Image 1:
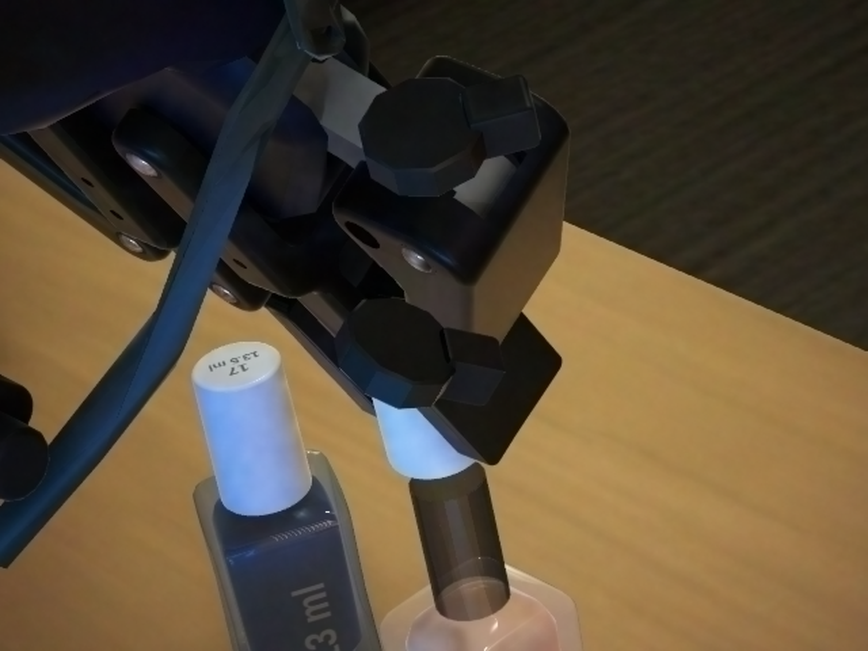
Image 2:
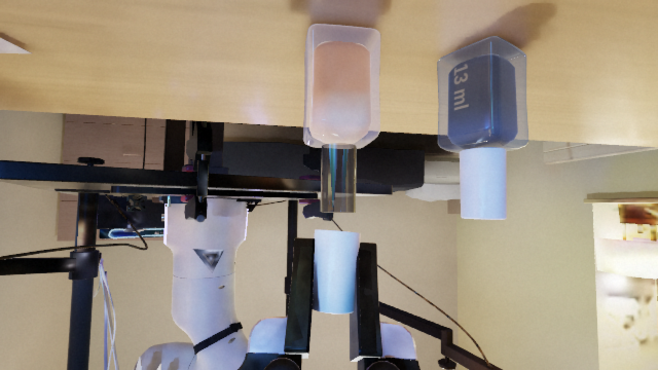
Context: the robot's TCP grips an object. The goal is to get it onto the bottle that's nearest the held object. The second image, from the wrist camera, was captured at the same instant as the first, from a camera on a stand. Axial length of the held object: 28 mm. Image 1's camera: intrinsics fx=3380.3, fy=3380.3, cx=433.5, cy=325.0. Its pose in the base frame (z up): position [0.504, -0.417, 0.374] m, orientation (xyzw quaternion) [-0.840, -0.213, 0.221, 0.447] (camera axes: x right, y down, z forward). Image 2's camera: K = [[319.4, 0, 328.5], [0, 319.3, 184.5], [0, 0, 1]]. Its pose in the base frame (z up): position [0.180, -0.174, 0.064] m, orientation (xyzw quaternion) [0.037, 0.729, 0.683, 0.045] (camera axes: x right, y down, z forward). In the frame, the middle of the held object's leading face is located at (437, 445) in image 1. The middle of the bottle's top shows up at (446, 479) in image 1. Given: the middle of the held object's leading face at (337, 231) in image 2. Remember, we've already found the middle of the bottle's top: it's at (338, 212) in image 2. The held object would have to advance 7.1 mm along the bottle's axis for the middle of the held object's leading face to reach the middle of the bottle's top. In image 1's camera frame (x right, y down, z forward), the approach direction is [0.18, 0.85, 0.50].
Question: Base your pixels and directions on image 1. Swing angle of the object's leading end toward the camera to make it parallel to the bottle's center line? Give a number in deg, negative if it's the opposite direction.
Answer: 6.7

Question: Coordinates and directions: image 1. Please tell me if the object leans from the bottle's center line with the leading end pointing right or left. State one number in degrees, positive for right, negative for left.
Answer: 1.9

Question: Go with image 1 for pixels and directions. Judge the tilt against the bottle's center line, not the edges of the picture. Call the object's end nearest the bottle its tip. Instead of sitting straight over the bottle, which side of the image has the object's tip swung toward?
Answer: Right
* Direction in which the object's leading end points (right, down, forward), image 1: [0.20, 0.77, 0.60]
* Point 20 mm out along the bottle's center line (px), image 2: (337, 266)
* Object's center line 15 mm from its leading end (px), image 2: (334, 272)
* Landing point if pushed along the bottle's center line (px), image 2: (338, 212)
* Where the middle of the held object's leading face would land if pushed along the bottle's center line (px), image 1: (445, 480)
